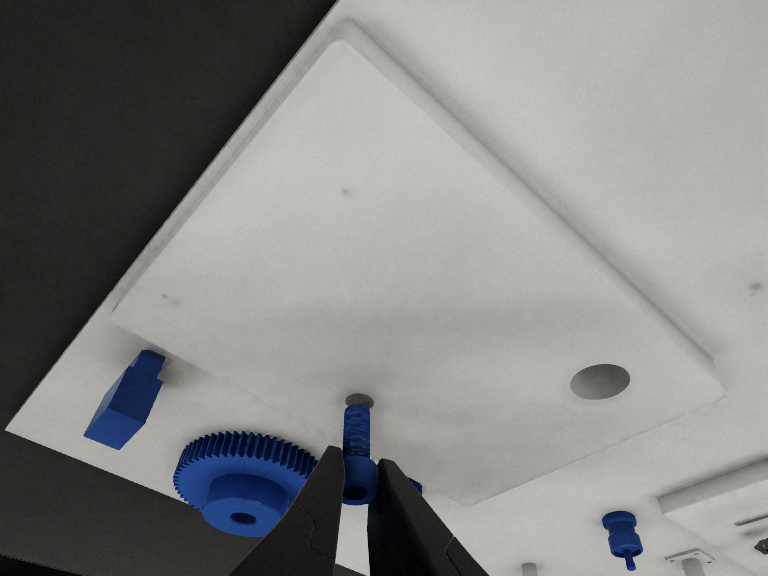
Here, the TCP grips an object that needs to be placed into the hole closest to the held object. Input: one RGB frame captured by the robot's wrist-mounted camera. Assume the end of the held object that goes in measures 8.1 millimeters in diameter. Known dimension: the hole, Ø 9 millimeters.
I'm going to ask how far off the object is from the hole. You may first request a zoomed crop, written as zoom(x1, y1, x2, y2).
zoom(270, 370, 430, 530)
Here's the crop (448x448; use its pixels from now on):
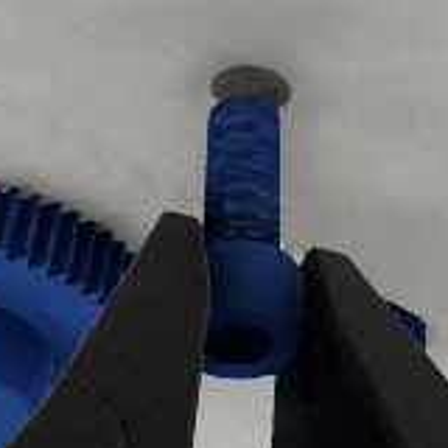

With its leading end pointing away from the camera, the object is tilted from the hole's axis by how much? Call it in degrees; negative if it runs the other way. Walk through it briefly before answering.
Leading end at (244, 118)
20 mm back along its center line: (239, 272)
If it were straight, that would be at (226, 281)
The difference has a component of 8.6 px closer to the camera
At about 5.02 px/mm, that's 8.6 / 5.02 = 1.7 mm
Its rear end leans asin(1.7 / 20) = 5° that way, so its leading end points farther from the camera
So: +5

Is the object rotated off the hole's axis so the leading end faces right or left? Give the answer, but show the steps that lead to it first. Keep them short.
Leading end at (244, 118)
20 mm back along its center line: (239, 272)
If it were straight, that would be at (226, 281)
The difference has a component of 12.3 px right
At about 9.76 px/mm, that's 12.3 / 9.76 = 1.3 mm
Its rear end leans asin(1.3 / 20) = 4° that way, so its leading end points left
So: Left

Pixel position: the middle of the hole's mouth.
(250, 90)

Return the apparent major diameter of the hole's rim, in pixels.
79 px

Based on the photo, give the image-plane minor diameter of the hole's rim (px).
46 px

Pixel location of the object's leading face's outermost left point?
(207, 116)

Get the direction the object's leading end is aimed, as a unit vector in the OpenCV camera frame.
[-0.02, -0.61, 0.79]

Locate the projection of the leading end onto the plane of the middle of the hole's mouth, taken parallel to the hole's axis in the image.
(247, 91)
